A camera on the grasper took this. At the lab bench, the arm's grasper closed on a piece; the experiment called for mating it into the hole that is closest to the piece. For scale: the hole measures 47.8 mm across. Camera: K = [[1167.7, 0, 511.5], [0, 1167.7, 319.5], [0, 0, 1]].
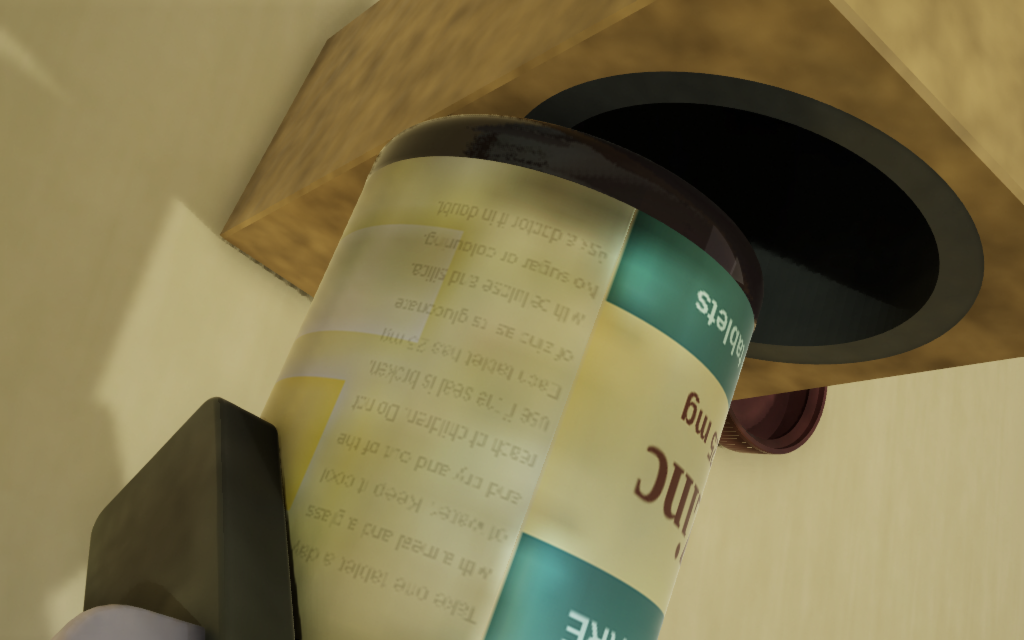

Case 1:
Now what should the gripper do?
Swing the piece's tail end 6° to the near side, pivoting on its leading end. Shift the piece 18.0 mm right and 1.6 mm to the far side. Then guide it straight in.
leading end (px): [572, 219]
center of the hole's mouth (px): [728, 239]
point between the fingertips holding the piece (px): [387, 548]
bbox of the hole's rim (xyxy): [539, 102, 938, 346]
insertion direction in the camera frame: [0.34, -0.84, 0.43]
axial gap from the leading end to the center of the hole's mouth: 5.5 mm
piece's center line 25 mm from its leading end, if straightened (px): [499, 405]
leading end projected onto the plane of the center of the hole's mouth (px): [587, 183]
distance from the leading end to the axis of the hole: 18.0 mm
